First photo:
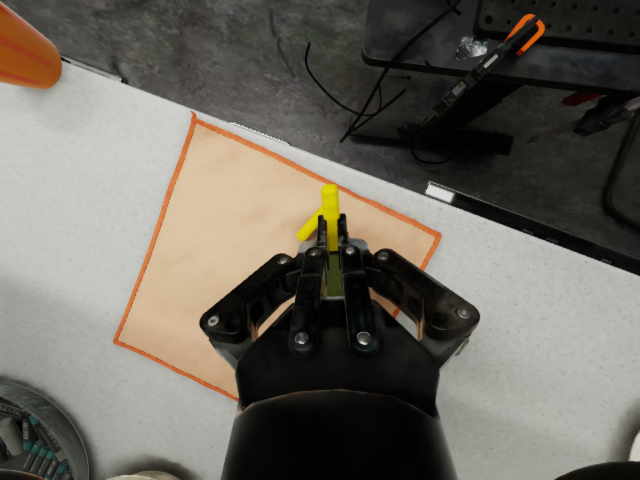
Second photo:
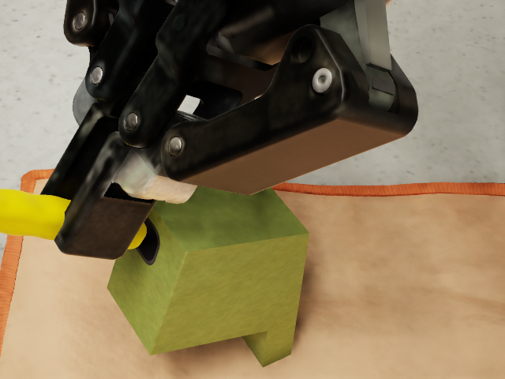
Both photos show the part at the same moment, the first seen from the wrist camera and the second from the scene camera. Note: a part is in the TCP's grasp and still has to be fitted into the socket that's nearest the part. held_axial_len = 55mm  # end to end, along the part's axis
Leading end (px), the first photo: (334, 248)
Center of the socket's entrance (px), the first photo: (334, 250)
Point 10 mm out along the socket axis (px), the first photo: (333, 239)
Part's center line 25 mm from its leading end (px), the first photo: (332, 223)
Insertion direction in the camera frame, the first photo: [0.10, 0.92, 0.39]
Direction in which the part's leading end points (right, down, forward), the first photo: [0.10, 0.77, 0.64]
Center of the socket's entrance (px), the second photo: (146, 239)
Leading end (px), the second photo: (138, 230)
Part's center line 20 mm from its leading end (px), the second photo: (84, 222)
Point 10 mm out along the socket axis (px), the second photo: (116, 243)
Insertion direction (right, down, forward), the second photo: [0.81, -0.10, 0.58]
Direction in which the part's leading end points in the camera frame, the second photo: [0.69, 0.14, 0.71]
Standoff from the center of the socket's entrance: 4 mm
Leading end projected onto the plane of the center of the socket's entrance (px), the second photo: (149, 228)
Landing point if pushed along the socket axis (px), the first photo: (334, 253)
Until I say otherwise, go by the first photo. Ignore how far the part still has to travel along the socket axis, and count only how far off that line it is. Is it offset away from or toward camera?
Toward
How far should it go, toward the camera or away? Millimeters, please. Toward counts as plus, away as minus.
-4 mm
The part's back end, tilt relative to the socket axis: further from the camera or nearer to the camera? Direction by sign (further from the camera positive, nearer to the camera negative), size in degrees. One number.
-17
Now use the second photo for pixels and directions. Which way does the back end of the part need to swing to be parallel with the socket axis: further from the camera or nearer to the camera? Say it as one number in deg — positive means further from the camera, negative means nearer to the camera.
+11
